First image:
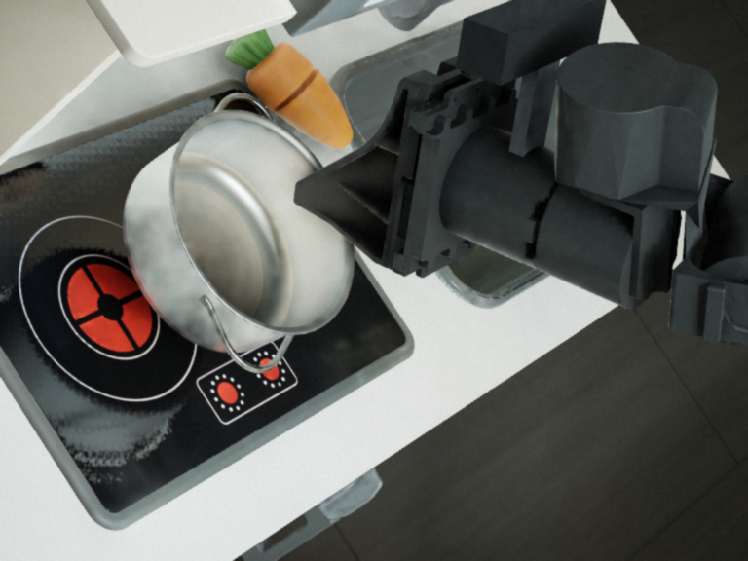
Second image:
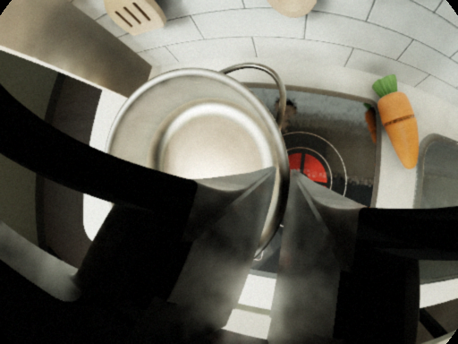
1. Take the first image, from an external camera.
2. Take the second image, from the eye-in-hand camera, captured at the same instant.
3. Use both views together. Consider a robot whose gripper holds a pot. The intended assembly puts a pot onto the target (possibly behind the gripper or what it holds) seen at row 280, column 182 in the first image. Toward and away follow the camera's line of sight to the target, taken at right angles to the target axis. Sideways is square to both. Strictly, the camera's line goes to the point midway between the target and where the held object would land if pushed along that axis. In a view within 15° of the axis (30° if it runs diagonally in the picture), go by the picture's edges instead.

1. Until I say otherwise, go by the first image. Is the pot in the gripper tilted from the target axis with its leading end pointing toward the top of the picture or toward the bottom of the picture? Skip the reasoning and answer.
up
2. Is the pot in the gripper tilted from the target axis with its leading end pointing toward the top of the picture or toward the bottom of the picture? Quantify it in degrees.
8° up
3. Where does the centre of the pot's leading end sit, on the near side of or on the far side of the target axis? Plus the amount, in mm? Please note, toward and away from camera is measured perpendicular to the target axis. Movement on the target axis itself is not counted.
18 mm to the near side
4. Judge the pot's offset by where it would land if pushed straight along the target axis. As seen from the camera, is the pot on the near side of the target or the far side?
near
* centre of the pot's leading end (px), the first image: (200, 256)
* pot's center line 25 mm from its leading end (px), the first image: (231, 239)
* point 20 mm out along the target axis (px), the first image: (202, 262)
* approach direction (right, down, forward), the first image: [-0.62, 0.47, 0.64]
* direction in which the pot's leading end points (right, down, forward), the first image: [-0.68, 0.34, 0.65]
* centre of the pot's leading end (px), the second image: (207, 170)
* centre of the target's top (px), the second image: (240, 175)
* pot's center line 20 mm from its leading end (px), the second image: (196, 172)
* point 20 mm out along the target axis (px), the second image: (235, 174)
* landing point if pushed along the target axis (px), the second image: (222, 172)
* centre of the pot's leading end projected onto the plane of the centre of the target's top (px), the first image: (160, 290)
